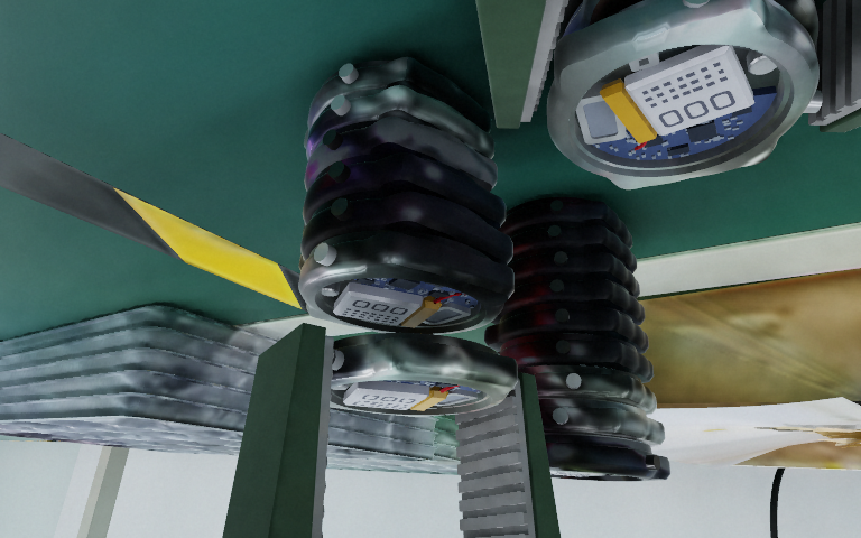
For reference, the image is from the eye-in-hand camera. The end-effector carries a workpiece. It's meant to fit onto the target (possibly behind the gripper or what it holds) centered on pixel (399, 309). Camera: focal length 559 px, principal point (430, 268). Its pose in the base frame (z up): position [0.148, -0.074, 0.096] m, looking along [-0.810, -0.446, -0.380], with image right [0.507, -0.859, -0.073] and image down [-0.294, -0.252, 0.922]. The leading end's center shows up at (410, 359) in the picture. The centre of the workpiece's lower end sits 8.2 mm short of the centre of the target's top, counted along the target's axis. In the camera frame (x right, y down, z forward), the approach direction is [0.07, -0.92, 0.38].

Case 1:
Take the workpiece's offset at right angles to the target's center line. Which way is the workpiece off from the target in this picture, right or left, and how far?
Right, 4 mm
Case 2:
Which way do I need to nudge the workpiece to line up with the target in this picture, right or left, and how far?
Left, 4 mm
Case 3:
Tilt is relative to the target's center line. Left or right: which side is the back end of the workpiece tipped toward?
Right
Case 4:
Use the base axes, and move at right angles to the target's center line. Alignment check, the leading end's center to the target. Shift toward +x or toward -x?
+x
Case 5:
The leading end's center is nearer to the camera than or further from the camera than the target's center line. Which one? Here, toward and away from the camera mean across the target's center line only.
further
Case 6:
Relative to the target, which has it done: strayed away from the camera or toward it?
away
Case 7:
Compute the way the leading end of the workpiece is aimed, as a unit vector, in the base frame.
[-0.06, 0.02, -1.00]
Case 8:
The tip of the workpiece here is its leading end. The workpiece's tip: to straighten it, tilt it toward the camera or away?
Toward, by 2°.
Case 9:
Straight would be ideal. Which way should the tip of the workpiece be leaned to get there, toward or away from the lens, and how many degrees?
Toward the lens, 2°
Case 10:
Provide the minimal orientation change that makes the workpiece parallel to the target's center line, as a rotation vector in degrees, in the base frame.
[-1, -3, 0]
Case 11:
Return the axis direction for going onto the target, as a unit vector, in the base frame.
[0.00, 0.00, -1.00]
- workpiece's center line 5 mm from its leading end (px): (409, 380)
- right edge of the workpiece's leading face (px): (501, 362)
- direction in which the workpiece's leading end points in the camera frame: [0.02, -0.91, 0.42]
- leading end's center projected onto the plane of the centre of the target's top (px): (413, 325)
